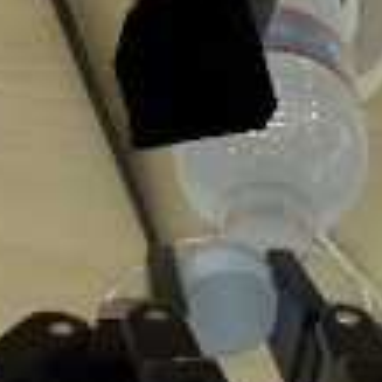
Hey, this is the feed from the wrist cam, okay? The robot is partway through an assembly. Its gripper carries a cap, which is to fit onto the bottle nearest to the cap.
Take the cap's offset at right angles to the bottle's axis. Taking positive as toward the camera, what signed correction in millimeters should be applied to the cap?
+2 mm

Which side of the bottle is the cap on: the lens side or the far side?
the far side

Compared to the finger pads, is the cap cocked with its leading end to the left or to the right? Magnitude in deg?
0.3° left

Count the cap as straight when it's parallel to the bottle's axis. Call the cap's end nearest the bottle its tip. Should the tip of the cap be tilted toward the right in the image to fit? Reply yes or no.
yes

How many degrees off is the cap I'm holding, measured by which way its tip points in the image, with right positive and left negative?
-13.7°

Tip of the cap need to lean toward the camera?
Yes

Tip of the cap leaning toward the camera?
No

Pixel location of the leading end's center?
[219, 291]

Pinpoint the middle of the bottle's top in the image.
[263, 253]

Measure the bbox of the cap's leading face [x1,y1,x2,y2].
[163, 241, 274, 337]

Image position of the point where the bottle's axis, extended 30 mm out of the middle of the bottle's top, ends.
[256, 339]

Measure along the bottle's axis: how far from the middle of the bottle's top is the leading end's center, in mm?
14 mm

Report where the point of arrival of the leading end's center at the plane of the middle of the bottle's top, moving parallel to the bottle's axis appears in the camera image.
[224, 254]

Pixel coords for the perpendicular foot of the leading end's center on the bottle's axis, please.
[260, 290]

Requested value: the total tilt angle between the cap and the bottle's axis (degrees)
21.1
